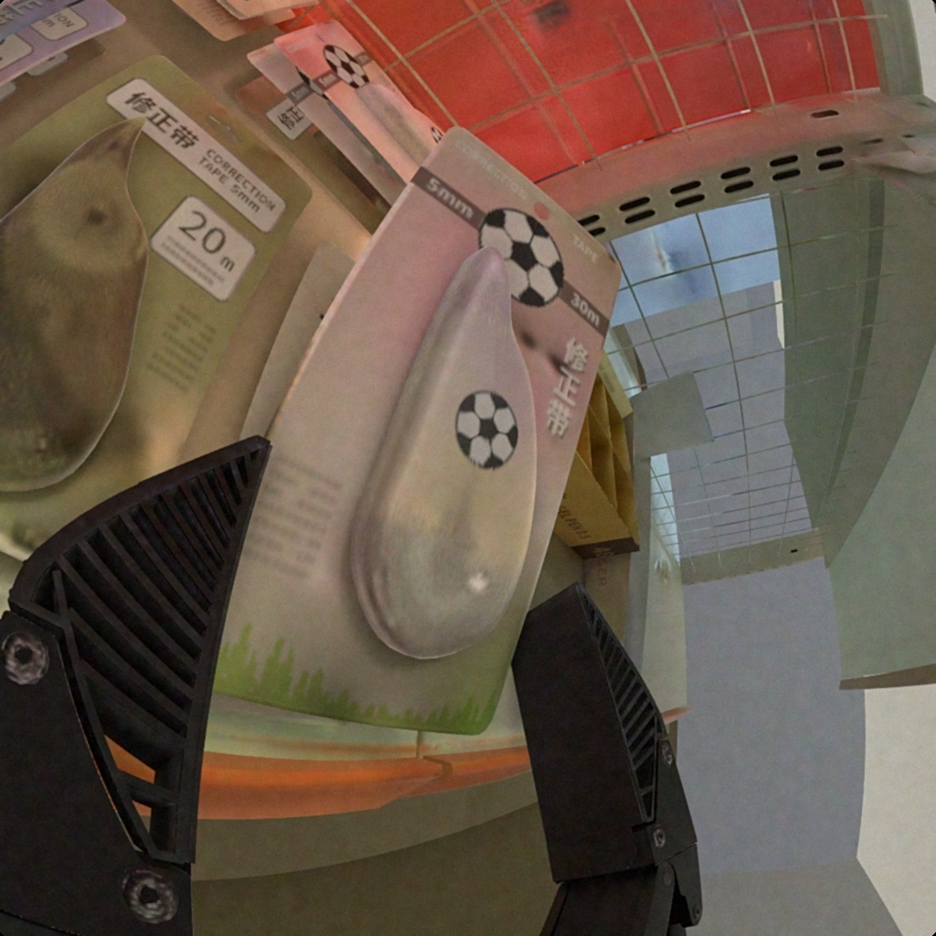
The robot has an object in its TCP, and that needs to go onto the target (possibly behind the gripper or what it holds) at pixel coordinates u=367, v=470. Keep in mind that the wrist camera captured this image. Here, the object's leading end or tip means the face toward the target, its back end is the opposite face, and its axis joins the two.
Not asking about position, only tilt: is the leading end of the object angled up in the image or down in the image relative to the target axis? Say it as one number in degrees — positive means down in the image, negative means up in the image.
-2
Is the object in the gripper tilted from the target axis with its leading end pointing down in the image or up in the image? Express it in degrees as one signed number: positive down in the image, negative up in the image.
-2
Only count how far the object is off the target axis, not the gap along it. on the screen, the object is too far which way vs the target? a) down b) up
b
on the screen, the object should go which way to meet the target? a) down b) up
a
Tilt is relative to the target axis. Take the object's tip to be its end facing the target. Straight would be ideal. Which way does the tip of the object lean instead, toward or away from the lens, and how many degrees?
Away from the lens, 25°
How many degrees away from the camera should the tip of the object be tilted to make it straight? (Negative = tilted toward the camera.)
-25°
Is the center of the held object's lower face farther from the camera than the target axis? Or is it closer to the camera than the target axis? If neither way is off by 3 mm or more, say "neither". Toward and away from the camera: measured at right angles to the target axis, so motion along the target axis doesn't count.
closer
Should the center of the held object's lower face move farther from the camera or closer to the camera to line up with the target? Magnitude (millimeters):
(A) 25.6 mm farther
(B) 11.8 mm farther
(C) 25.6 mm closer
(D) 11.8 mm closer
B
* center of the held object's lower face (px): (467, 397)
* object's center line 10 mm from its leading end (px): (492, 389)
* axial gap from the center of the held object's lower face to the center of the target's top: 49.8 mm
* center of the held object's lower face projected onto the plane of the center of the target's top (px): (332, 444)
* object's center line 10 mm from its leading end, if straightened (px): (502, 385)
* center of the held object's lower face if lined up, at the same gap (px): (499, 432)
